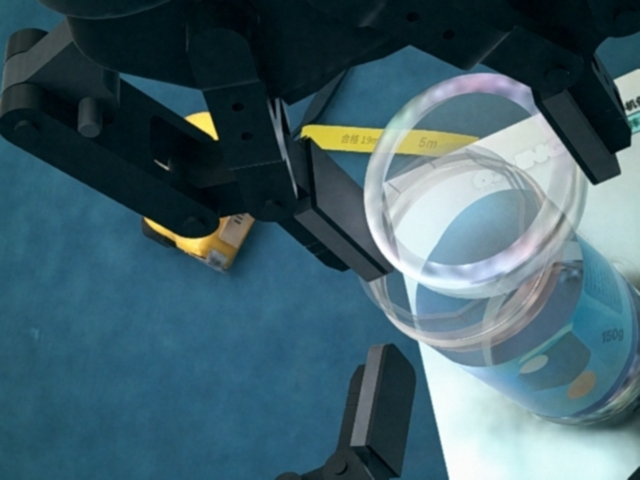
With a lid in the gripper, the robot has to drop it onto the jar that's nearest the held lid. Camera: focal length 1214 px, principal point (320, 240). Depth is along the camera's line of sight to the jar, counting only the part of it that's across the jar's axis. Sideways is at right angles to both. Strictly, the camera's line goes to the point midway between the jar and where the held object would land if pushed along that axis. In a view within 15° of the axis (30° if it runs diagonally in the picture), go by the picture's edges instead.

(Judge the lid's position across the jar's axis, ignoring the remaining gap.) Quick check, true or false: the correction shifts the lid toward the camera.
False

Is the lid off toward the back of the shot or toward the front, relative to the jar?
Toward the front

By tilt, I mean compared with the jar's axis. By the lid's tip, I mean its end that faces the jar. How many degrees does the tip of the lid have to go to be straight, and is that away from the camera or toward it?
5.0°, toward the camera

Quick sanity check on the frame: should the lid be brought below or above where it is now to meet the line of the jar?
Below

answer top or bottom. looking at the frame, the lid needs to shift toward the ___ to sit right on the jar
bottom

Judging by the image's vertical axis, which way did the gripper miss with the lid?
Up

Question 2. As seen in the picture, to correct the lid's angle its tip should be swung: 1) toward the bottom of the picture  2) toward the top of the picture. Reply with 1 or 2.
1

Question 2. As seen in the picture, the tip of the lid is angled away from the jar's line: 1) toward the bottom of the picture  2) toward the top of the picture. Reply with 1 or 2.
2

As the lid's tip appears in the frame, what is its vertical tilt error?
Tip tilted up
